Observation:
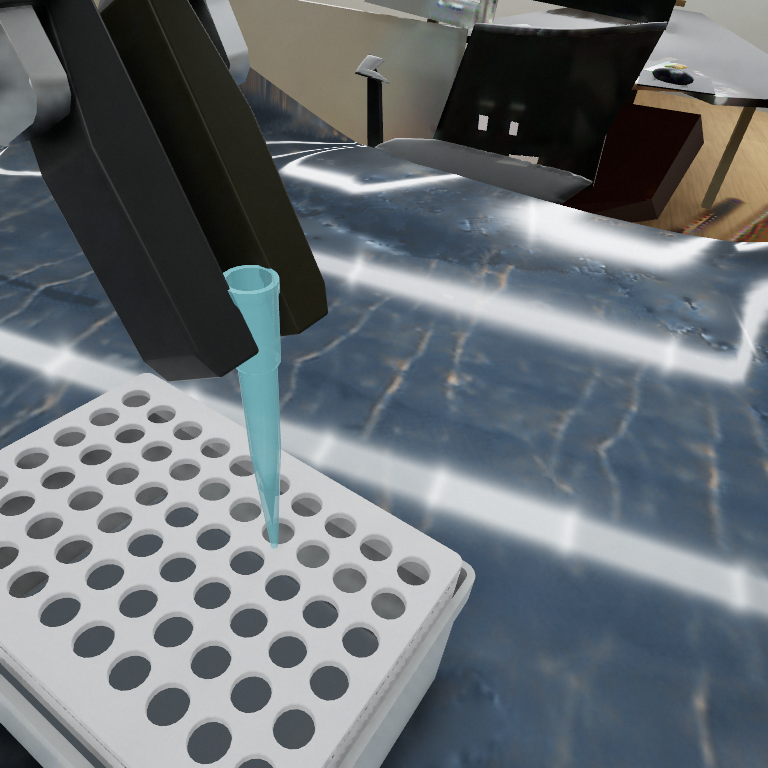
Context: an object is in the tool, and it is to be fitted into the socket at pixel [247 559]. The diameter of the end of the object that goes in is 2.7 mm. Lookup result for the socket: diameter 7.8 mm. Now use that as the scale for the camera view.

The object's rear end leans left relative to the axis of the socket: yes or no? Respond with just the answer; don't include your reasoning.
Yes
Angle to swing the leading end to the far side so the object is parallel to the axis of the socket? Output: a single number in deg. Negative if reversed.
-1
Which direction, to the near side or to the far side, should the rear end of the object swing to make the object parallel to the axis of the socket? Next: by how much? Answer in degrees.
Far side, 1°
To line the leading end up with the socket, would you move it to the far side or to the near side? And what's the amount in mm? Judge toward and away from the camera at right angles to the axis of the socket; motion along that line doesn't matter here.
Near side, 2.3 mm
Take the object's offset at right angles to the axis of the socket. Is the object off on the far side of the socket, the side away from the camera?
Yes
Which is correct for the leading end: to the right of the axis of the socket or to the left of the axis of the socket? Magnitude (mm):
Right, 6.1 mm
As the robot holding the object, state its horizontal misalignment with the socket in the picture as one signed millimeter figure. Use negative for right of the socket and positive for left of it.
-6.1 mm
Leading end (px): x=274, y=545
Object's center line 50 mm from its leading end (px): x=259, y=374
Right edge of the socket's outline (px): x=264, y=558
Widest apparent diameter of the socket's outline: 35 px
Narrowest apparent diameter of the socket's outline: 28 px
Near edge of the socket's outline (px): x=246, y=574
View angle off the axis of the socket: 37°
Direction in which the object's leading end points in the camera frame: [-0.06, 0.77, 0.63]
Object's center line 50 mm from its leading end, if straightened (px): x=276, y=370
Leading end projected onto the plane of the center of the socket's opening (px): x=274, y=549
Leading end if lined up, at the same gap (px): x=246, y=555
